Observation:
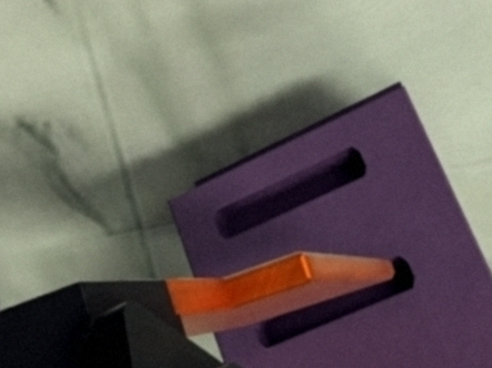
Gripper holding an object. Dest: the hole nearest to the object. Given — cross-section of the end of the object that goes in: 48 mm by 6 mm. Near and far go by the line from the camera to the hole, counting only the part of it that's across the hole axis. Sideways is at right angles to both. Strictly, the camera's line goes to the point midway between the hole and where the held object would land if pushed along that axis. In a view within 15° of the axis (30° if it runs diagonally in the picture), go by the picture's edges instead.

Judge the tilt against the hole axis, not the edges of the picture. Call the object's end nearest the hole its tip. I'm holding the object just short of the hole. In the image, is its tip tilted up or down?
Up

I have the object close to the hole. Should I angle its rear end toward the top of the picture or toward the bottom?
Top

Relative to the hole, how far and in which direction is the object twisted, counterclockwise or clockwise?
It's twisted 5° clockwise.

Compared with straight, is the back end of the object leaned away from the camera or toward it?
Toward the camera

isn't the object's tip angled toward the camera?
no

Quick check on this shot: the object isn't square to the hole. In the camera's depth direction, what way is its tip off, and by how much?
Away from the camera, 5°
